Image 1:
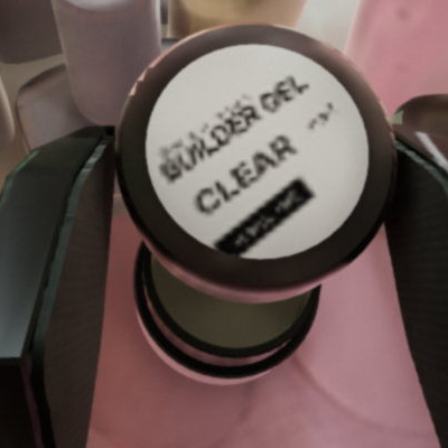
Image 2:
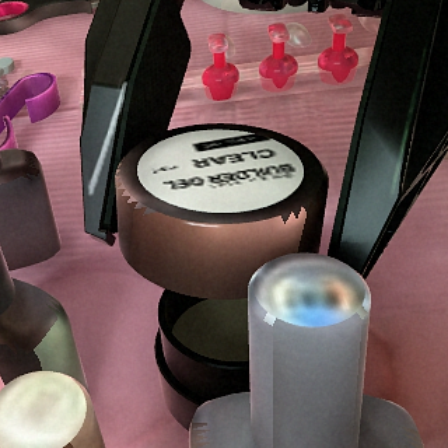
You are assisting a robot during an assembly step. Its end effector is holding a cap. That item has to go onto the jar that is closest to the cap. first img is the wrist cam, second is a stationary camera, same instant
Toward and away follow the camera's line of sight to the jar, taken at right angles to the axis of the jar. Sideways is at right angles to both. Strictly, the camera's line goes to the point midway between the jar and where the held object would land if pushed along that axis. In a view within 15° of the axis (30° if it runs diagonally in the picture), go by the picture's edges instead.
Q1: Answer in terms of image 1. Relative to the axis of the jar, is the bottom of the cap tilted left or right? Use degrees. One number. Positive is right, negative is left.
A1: 0
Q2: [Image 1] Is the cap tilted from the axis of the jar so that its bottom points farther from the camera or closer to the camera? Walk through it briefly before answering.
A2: Bottom at (249, 175)
10 mm back along its center line: (255, 157)
If it were straight, that would be at (259, 149)
The difference has a component of 8.6 px closer to the camera
At about 6.69 px/mm, that's 8.6 / 6.69 = 1.3 mm
Its upper end leans asin(1.3 / 10) = 7° that way, so its bottom points farther from the camera
So: Farther
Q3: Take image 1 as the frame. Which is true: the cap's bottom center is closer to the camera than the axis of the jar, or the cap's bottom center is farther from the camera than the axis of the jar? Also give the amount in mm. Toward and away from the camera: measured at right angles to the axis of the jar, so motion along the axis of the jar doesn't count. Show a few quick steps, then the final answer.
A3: Image 1: bottom at (249, 175), jar at (233, 261)
Image 2: bottom at (215, 237), jar at (232, 307)
Let g be the gap along the axis, d the offset away from image 1's camera, and s the offset to the right in image 1
s ≈ -2.8 mm
In image 1 it looks 12.4 mm out along the axis: 0.26 g + 0.96 d + 0.04 s = 12.4
In image 2 it looks 13.4 mm out along the axis: 0.68 g - 0.53 d + 0.5 s = 13.4
Solving: g = 26.4 mm, d = 5.9 mm
So: 5.9 mm farther
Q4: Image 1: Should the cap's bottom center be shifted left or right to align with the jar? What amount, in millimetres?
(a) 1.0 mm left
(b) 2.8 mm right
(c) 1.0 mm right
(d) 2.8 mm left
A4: b
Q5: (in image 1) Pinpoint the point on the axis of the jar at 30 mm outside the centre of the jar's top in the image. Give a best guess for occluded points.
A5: (256, 210)
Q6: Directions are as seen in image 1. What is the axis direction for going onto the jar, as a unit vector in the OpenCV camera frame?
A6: [-0.08, 0.45, 0.89]
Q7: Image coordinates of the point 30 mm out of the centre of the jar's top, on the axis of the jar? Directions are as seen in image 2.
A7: (223, 200)
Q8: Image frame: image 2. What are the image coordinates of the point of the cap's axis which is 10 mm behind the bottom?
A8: (216, 193)
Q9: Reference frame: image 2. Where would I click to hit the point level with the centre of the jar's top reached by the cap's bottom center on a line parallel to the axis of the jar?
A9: (224, 329)
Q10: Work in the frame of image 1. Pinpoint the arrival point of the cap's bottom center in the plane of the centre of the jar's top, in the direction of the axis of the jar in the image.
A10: (231, 225)
